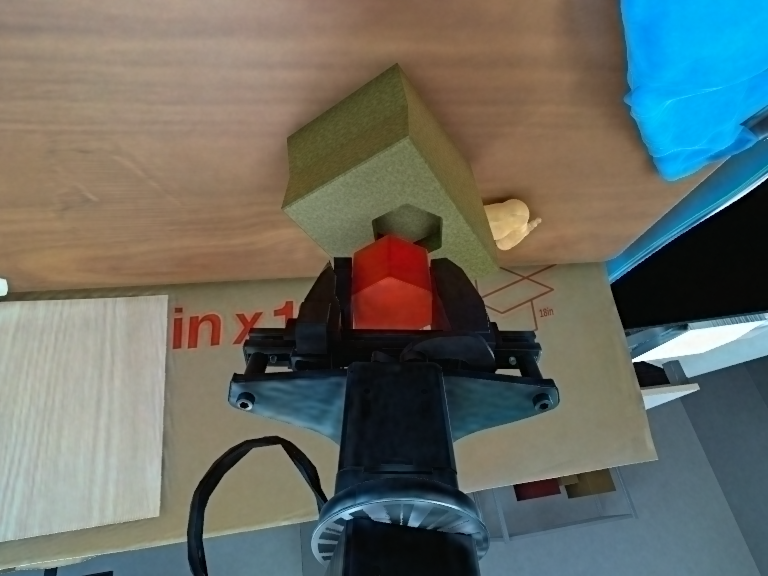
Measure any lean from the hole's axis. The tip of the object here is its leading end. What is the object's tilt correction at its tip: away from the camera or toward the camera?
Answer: The tip needs 6° toward the camera.
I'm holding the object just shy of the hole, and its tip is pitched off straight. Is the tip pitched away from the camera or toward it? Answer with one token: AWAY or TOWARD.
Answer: AWAY
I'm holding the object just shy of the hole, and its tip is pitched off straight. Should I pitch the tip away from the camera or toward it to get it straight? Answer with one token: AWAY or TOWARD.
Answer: TOWARD
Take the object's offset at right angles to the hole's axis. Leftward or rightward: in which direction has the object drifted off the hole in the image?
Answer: Leftward
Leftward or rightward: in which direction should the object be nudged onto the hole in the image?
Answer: Rightward
